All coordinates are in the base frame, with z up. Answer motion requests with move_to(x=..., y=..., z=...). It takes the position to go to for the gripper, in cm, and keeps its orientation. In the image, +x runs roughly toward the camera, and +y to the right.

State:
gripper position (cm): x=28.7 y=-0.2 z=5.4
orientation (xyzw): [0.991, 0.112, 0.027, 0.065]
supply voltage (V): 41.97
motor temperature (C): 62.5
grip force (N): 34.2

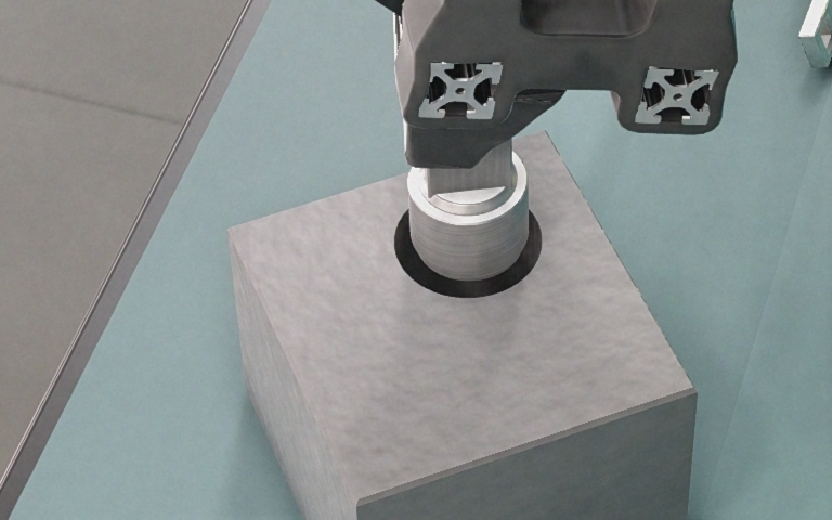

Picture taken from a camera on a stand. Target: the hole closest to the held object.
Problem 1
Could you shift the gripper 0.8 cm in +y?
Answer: move_to(x=28.7, y=0.6, z=5.4)
